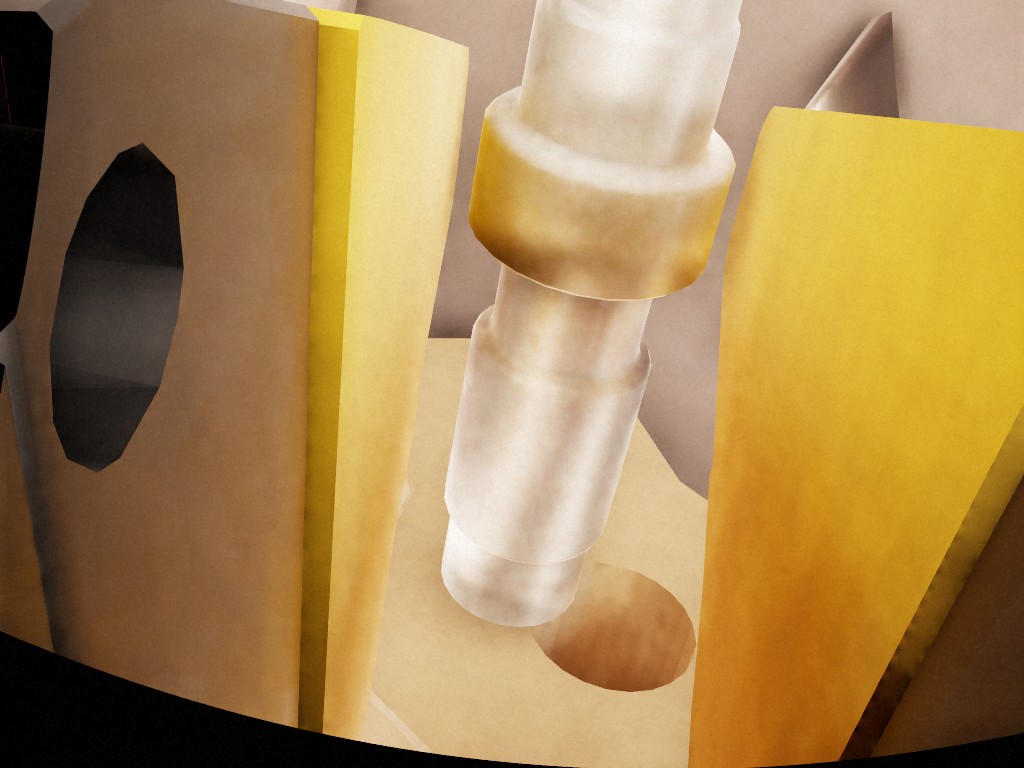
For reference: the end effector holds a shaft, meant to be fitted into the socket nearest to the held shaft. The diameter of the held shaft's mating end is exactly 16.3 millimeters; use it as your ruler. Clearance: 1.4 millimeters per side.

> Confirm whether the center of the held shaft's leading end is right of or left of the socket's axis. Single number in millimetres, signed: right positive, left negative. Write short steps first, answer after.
Leading end at x=508, y=579, socket at x=611, y=623
Gap along the axis ≈ 8.1 mm
Pushed straight in, it lands at x=495, y=634
Its miss has a component of 109.2 px left
Scale that way ≈ 9.25 px/mm
Offset = 109.2 / 9.25 = 11.8 mm
So: -11.8
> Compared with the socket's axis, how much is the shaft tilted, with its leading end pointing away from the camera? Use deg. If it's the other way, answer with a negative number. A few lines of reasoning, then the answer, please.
Leading end at x=508, y=579
50 mm back along its center line: x=616, y=126
If it were straight, that would be at x=613, y=118
The difference has a component of 7.0 px toward the camera
At about 4.47 px/mm, that's 7.0 / 4.47 = 1.6 mm
Its tail end leans asin(1.6 / 50) = 2° that way, so its leading end points away from the camera
So: 2
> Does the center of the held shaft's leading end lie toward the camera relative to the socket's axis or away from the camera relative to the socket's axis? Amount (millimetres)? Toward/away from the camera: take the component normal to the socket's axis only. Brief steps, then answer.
Leading end at x=508, y=579, socket at x=611, y=623
Gap along the axis ≈ 8.1 mm
Pushed straight in, it lands at x=495, y=634
Its miss has a component of 43.1 px toward the camera
Scale that way ≈ 6.57 px/mm
Offset = 43.1 / 6.57 = 6.6 mm
So: Toward, 6.6 mm
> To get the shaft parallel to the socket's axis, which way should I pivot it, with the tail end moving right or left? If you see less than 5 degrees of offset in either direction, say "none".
none
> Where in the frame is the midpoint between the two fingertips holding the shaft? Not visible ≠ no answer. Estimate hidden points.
x=599, y=173
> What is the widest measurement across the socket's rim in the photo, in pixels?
175 px
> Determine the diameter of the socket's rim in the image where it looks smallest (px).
121 px
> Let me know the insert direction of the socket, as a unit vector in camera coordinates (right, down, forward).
[-0.17, 0.82, 0.55]
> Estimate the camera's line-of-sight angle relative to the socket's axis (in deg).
47 degrees
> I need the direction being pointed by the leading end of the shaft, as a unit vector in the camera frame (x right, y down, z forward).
[-0.17, 0.80, 0.57]
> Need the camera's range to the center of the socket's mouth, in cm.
12.9 cm
